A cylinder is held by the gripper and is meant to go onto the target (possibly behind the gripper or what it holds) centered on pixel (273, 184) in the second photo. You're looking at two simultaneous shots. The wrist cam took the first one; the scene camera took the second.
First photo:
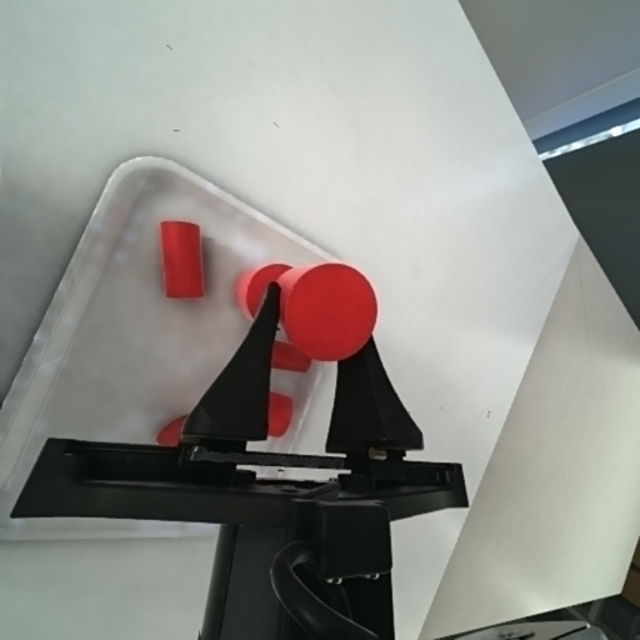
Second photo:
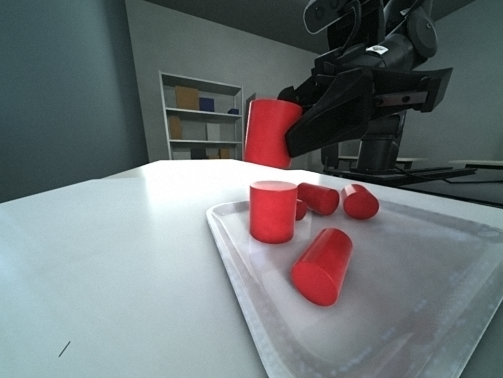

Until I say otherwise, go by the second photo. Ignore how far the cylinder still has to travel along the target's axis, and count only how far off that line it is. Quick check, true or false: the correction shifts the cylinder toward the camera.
True
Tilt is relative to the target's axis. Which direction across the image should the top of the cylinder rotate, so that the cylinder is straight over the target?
Left
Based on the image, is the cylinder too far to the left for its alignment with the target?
Yes
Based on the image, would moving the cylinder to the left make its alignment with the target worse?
Yes
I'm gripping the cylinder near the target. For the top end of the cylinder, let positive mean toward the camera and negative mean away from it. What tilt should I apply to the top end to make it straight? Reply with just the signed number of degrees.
-3
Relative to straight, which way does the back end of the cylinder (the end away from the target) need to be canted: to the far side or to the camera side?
Far side
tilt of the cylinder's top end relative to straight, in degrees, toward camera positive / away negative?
+3°
